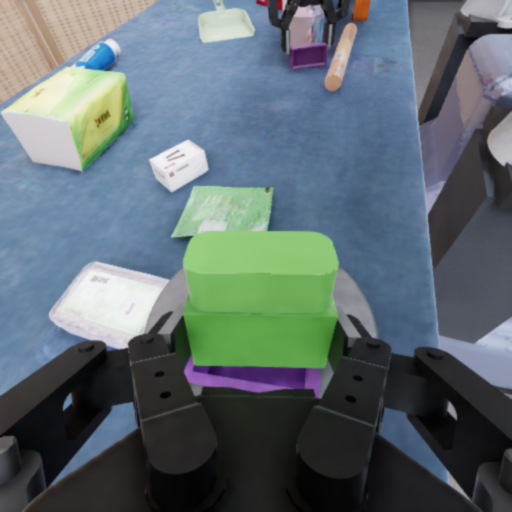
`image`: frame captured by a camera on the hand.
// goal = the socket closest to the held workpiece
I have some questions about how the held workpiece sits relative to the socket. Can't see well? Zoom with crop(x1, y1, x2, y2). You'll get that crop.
crop(90, 190, 370, 470)
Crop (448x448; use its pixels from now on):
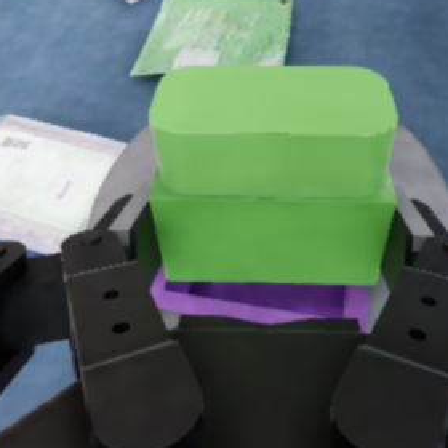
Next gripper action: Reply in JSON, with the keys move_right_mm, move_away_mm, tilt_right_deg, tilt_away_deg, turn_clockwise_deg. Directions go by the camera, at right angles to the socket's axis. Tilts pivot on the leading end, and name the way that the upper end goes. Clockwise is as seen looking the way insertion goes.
{"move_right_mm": -2.2, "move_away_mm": 4.0, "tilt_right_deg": -5, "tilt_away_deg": -15, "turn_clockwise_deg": 9}
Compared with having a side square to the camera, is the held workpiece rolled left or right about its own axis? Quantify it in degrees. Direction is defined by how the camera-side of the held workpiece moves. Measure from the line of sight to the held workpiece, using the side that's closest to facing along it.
Left, 1°
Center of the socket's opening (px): [268, 217]
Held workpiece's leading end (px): [272, 202]
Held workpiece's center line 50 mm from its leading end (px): [273, 88]
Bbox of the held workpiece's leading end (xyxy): [166, 140, 376, 285]
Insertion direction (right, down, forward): [0.06, 0.60, 0.80]
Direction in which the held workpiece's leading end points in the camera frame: [0.00, 0.79, 0.61]
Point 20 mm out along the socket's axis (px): [265, 195]
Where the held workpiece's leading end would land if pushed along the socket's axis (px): [275, 226]
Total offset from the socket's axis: 4.6 mm
